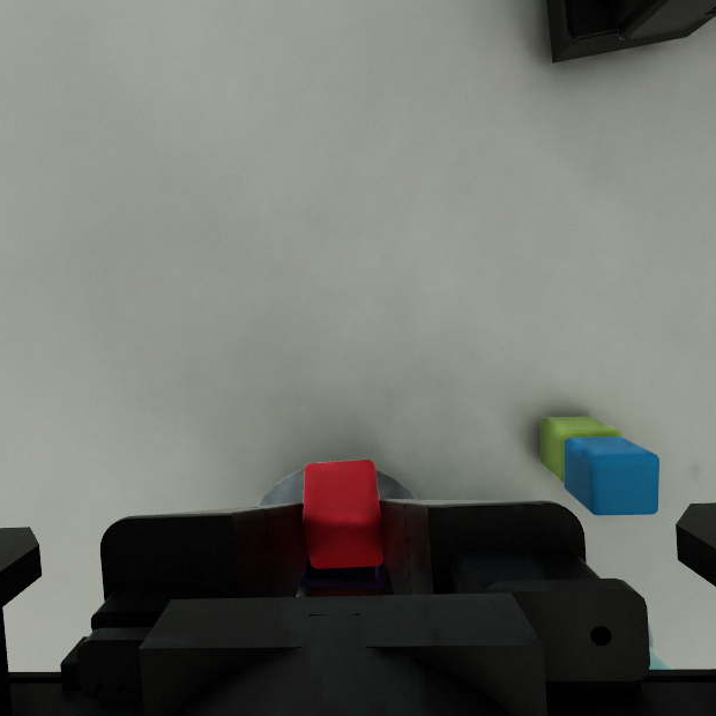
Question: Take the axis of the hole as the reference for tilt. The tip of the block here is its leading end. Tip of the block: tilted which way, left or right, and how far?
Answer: 5° to the right
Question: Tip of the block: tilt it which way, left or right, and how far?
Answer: 5° to the left
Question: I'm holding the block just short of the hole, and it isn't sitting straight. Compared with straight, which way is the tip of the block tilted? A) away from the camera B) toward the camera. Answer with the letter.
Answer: B
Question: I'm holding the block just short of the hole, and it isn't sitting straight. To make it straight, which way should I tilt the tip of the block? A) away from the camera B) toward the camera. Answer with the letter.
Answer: A
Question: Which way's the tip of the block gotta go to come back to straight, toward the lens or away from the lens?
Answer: Away
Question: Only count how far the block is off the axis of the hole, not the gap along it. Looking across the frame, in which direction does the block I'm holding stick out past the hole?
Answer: To the right.
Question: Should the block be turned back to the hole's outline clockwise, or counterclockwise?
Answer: clockwise
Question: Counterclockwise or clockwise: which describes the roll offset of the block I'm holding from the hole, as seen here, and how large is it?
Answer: Counterclockwise, 3°.
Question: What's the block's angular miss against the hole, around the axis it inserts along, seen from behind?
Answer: 3 degrees counterclockwise
